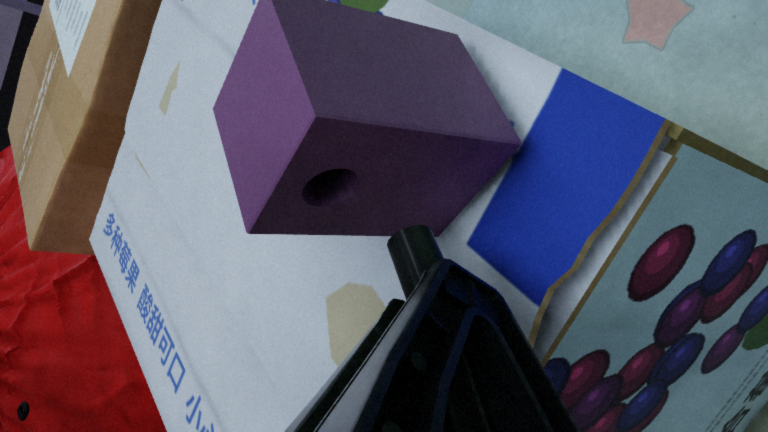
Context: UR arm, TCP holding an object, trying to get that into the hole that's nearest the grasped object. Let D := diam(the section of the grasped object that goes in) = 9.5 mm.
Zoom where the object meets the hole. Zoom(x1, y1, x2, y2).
zoom(190, 110, 470, 390)
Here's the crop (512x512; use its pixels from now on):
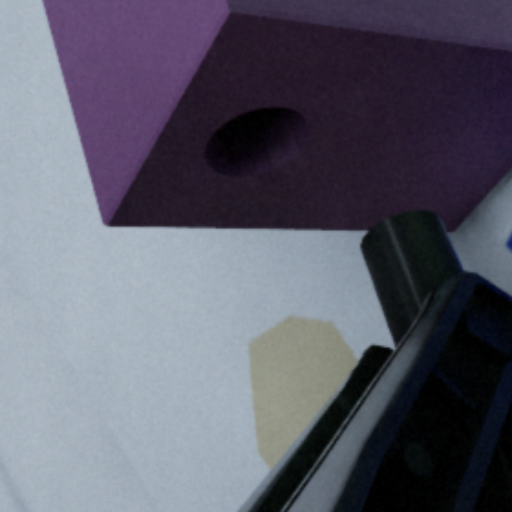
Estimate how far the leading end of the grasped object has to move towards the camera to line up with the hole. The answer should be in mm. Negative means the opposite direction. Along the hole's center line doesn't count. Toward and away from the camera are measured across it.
+10.6
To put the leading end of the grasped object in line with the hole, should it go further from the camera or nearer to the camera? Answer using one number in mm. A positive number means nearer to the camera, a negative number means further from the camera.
+10.6
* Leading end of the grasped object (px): [400, 234]
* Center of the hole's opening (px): [257, 143]
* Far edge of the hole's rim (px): [270, 170]
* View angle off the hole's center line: 55.2 degrees
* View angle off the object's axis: 62.1 degrees
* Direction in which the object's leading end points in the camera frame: [-0.31, -0.80, 0.51]
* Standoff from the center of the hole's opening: 10.3 mm
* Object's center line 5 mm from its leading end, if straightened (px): [417, 274]
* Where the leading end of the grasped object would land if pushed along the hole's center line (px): [368, 158]
